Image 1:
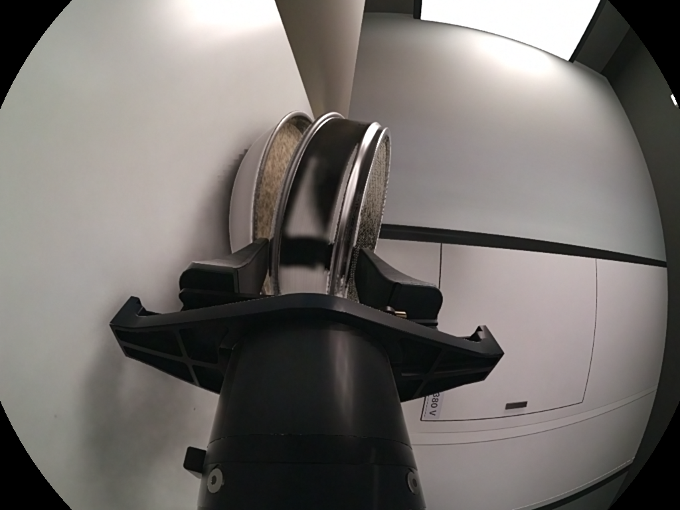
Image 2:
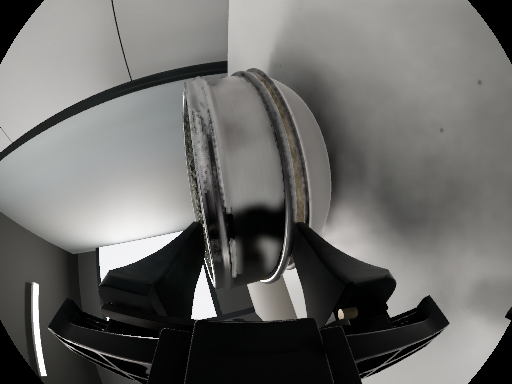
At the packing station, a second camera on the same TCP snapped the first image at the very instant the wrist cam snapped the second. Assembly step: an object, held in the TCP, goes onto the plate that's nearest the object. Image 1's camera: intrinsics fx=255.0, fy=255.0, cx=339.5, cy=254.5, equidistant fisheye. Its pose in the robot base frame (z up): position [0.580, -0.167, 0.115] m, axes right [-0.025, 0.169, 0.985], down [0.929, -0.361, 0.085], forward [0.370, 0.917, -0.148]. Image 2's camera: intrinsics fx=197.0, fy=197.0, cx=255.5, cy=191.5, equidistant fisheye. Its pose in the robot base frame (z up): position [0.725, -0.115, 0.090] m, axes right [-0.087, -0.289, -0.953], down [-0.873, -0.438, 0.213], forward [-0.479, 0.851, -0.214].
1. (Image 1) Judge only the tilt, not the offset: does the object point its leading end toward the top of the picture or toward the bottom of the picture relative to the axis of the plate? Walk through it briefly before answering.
Leading end at (322, 223)
30 mm back along its center line: (352, 229)
If it were straight, that would be at (352, 225)
The difference has a component of 4.0 px toward the bottom of the picture
At about 1.06 px/mm, that's 4.0 / 1.06 = 3.8 mm
Its rear end leans asin(3.8 / 30) = 7° that way, so its leading end points toward the top of the picture
Final answer: up

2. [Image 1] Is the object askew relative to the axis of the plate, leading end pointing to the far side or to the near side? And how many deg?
far side, 4°

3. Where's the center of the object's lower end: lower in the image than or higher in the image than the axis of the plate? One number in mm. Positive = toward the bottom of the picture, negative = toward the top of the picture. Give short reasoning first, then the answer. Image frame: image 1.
Leading end at (322, 223), plate at (304, 218)
Gap along the axis ≈ 21.0 mm
Pushed straight on, it lands at (301, 221)
Its miss has a component of 3.7 px toward the bottom of the picture
Scale that way ≈ 0.99 px/mm
Offset = 3.7 / 0.99 = 3.7 mm
Final answer: 3.7

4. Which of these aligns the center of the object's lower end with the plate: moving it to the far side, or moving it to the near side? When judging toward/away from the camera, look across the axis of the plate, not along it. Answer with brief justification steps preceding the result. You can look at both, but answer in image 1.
Image 1: leading end at (322, 223), plate at (304, 218)
Image 2: leading end at (240, 179), plate at (256, 171)
Let g be the gap along the axis, d the offset away from image 1's camera, and s the offset downward in image 1
s ≈ 3.7 mm
In image 1 it looks 16.8 mm out along the axis: 0.96 g + 0.29 d = 16.8
In image 2 it looks 4.0 mm across the axis (down is positive): -0.62 d - 0.79 s = 4.0
Solving: g = 20.9 mm, d = -11.2 mm
Final answer: far side
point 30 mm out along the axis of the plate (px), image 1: (333, 220)
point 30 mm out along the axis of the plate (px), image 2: (230, 177)
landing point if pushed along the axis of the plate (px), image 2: (260, 175)

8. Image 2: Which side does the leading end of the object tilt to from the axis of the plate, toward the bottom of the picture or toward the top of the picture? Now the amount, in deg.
down, 3°
